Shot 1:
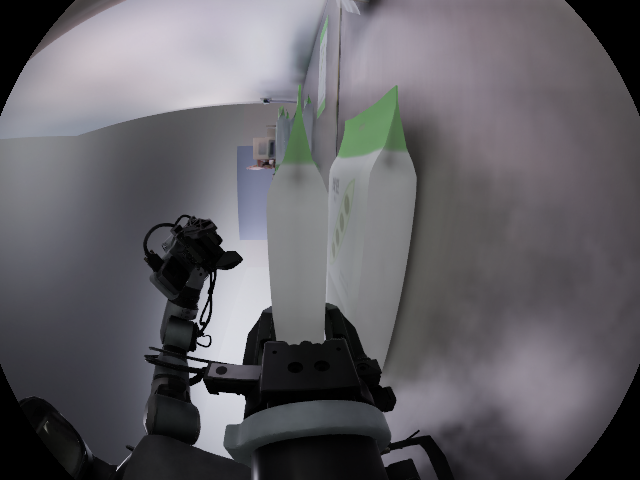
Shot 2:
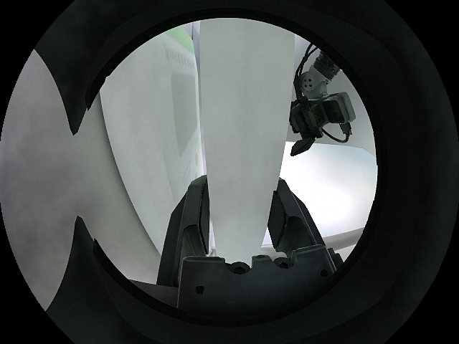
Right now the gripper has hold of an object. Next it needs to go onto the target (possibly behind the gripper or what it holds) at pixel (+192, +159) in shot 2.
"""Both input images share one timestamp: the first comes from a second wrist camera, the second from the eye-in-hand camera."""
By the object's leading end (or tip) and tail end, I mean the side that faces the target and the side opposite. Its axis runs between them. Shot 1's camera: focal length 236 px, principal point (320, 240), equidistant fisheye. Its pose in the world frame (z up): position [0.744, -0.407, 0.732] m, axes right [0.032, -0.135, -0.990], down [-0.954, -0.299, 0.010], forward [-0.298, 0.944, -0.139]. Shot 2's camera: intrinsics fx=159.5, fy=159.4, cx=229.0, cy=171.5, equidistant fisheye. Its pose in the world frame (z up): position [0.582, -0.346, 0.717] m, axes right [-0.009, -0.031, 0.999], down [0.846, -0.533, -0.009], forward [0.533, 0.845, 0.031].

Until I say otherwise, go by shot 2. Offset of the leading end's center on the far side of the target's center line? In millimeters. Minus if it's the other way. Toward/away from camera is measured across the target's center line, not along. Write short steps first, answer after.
Shot 2: leading end at (214, 151), target at (192, 159)
Shot 1: leading end at (314, 290), target at (337, 268)
Let g be the gap along the axis, d the offset away from shot 2's camera, and s the offset downward in shot 2
s ≈ -6.8 mm
In shot 2 it looks 18.3 mm out along the axis: 0.98 g + 0.2 d = 18.3
In shot 1 it looks 19.3 mm across the axis (down is positive): -0.78 d - 0.63 s = 19.3
Solving: g = 22.6 mm, d = -19.3 mm
Final answer: -19.3

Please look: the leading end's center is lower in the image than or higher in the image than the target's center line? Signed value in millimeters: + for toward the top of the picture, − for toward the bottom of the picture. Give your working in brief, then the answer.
Leading end at (214, 151), target at (192, 159)
Gap along the axis ≈ 22.7 mm
Pushed straight on, it lands at (187, 151)
Its miss has a component of 7.3 px toward the top of the picture
Scale that way ≈ 1.08 px/mm
Offset = 7.3 / 1.08 = 6.8 mm
Final answer: 6.8

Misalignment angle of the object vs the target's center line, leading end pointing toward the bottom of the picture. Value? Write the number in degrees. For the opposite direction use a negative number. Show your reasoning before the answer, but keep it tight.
Leading end at (214, 151)
30 mm back along its center line: (249, 150)
If it were straight, that would be at (249, 151)
The difference has a component of 0.5 px toward the top of the picture
At about 1.16 px/mm, that's 0.5 / 1.16 = 0.4 mm
Its tail end leans asin(0.4 / 30) = 1° that way, so its leading end points toward the bottom of the picture
Final answer: 1

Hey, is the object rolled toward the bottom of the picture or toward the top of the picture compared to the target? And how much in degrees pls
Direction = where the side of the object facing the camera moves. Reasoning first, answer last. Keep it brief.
Across its leading end, its midline runs from (210, 36) to (218, 222)
Matched to the target, that would run from (211, 36) to (218, 223)
So it's rolled about 1° toward the bottom of the picture
Final answer: down, 1°

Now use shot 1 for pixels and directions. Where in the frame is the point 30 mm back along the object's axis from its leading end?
(281, 291)

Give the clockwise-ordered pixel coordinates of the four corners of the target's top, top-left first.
(328, 169), (368, 171), (344, 387), (323, 309)

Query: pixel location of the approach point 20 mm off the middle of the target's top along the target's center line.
(316, 269)

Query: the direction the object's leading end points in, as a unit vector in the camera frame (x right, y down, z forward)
[0.99, -0.01, 0.12]

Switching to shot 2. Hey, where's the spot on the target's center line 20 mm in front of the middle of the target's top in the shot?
(212, 158)

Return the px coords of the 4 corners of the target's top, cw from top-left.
(152, 47), (198, 67), (205, 189), (196, 266)

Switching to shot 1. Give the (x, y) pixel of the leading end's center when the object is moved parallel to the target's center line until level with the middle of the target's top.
(339, 289)
